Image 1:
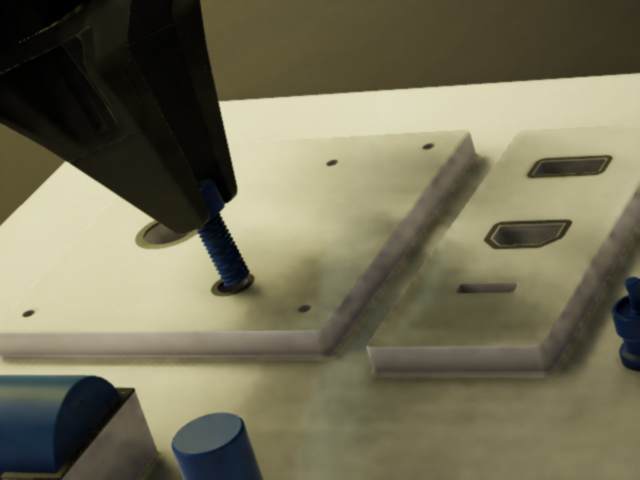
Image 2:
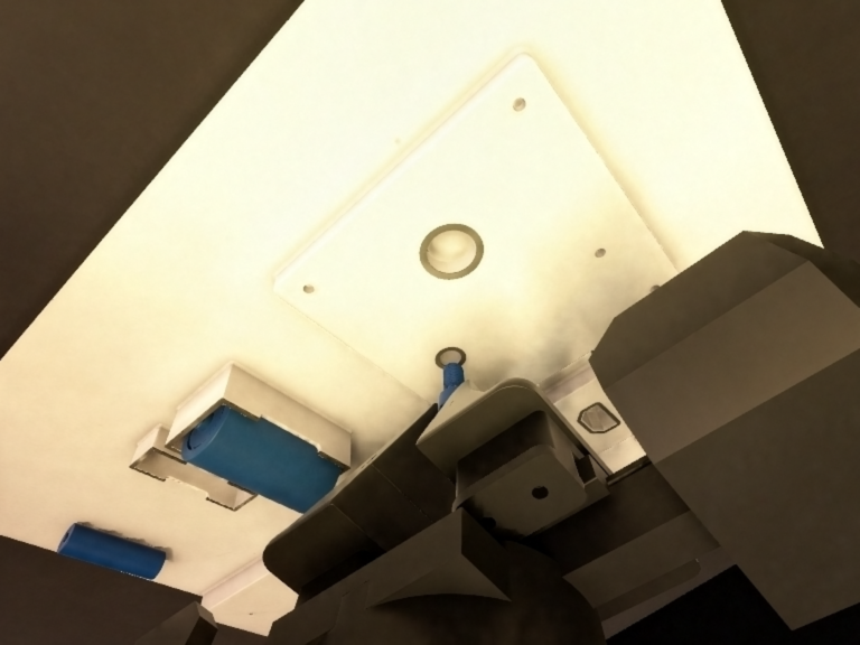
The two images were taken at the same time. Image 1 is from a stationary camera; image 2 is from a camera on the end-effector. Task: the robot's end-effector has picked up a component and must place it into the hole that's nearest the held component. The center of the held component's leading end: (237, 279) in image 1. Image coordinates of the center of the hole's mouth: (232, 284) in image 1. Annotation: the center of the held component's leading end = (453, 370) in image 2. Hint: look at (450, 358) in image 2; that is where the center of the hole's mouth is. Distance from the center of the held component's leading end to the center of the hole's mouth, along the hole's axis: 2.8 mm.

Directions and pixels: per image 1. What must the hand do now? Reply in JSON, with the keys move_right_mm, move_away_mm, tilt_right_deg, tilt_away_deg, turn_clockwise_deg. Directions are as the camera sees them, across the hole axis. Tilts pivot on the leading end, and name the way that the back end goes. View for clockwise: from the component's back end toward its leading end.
{"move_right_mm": -1.7, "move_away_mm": 3.8, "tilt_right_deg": 8, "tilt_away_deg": -11, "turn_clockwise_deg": 0}
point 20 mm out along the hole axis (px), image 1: (211, 222)
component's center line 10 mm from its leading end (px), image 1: (221, 248)
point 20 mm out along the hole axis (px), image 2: (457, 395)
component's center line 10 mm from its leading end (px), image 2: (454, 384)
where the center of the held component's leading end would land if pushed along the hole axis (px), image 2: (452, 366)
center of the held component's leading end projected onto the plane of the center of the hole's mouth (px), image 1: (240, 287)
